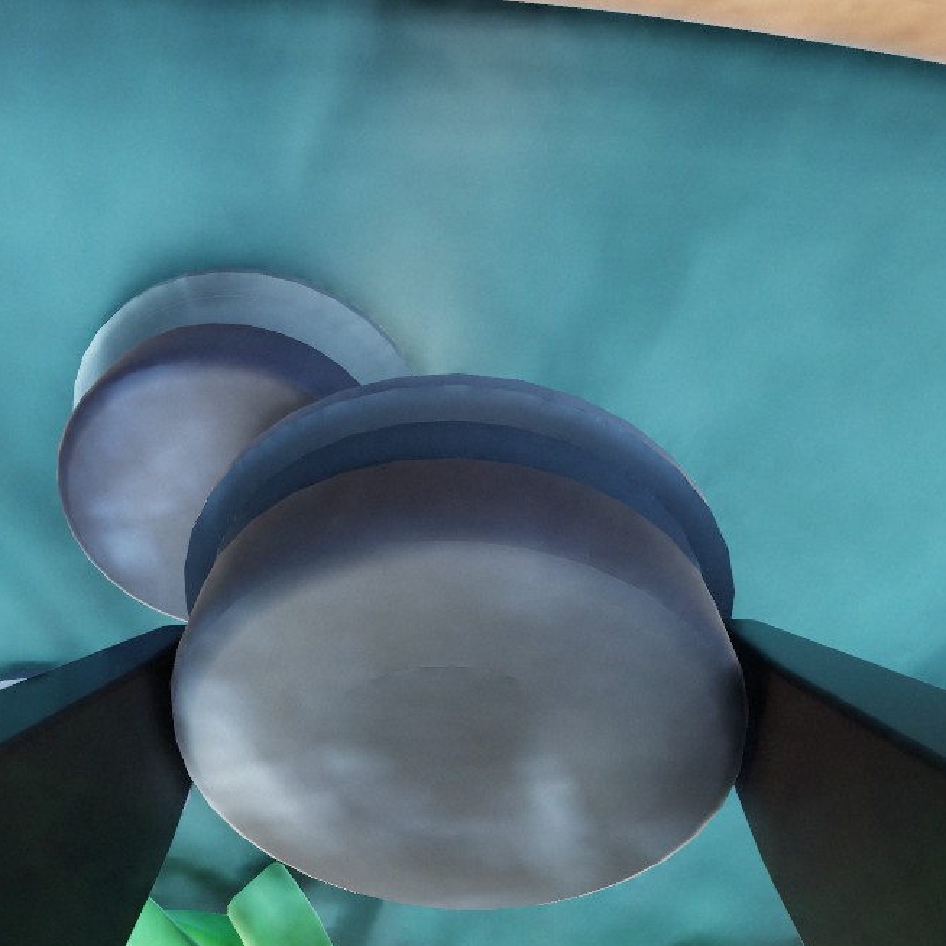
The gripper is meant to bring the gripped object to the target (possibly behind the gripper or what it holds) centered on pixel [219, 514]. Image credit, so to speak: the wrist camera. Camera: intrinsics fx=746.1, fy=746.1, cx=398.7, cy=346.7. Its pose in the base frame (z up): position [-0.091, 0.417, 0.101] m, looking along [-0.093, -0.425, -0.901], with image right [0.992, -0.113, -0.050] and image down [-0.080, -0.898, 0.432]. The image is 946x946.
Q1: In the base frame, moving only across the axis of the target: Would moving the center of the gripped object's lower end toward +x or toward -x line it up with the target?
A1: -x

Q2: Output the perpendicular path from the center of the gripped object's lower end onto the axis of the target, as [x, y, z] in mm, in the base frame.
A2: [-31.3, -1.8, 0.0]

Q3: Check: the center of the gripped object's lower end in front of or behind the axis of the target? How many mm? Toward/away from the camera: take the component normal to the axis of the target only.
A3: 11.5 mm in front

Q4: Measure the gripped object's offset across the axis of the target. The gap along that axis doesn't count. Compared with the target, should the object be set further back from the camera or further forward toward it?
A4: Further back

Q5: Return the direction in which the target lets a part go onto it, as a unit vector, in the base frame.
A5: [0.00, 0.00, -1.00]

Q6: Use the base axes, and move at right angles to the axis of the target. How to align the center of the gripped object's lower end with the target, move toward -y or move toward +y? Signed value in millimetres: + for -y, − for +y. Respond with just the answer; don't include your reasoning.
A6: 1.8

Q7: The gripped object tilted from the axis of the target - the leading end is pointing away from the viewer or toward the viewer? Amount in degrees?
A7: 2 deg toward

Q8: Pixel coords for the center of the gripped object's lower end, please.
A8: (451, 598)

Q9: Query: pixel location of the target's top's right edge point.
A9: (383, 546)

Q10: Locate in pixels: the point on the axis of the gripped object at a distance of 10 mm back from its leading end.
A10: (451, 678)

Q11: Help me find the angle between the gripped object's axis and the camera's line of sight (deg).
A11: 46

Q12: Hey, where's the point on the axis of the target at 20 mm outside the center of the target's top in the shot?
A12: (171, 628)

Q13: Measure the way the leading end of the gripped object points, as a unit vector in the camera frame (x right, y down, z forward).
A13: [0.07, -0.46, 0.89]

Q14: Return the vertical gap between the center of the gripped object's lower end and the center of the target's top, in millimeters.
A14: 19.5

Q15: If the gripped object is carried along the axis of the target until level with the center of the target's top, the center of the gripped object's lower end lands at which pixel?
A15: (449, 488)

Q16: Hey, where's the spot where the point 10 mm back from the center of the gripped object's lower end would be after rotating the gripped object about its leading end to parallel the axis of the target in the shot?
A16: (453, 676)

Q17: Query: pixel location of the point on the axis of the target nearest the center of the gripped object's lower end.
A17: (173, 624)
